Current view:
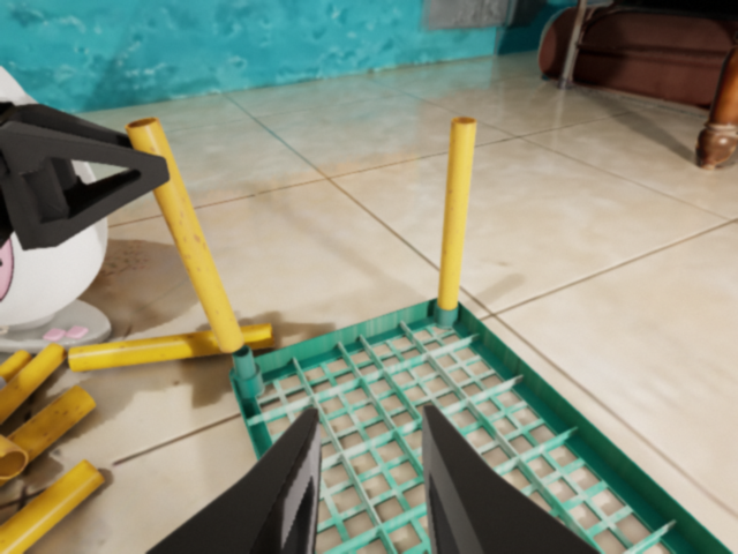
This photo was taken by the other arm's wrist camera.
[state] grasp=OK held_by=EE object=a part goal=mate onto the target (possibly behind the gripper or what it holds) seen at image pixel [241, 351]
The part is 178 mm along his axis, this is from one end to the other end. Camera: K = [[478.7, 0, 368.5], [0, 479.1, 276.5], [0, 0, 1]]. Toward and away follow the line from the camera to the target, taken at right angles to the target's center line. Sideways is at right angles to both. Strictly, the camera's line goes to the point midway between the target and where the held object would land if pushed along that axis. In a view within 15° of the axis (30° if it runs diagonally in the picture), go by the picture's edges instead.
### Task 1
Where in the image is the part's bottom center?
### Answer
(232,344)
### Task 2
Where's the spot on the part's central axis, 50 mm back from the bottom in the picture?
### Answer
(212,294)
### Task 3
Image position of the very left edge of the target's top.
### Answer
(231,354)
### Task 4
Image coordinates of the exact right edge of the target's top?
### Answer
(251,349)
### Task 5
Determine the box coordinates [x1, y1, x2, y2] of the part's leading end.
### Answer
[220, 335, 244, 352]
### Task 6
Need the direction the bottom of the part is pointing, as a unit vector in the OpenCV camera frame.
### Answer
[0.14, 0.81, 0.57]
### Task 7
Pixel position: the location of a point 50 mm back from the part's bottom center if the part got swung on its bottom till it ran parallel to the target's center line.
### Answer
(220,293)
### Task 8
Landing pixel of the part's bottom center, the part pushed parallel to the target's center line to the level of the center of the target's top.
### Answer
(233,349)
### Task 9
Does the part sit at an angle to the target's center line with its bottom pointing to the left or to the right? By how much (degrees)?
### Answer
right, 7 degrees
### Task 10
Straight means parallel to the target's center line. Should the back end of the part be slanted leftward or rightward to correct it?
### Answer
It should be slanted rightward.
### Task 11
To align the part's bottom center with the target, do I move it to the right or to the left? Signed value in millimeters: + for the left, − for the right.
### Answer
-6
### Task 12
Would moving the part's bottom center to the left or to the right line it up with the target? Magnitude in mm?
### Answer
right, 6 mm
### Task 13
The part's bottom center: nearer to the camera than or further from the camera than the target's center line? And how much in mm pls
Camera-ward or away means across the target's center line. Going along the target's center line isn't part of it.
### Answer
further, 5 mm
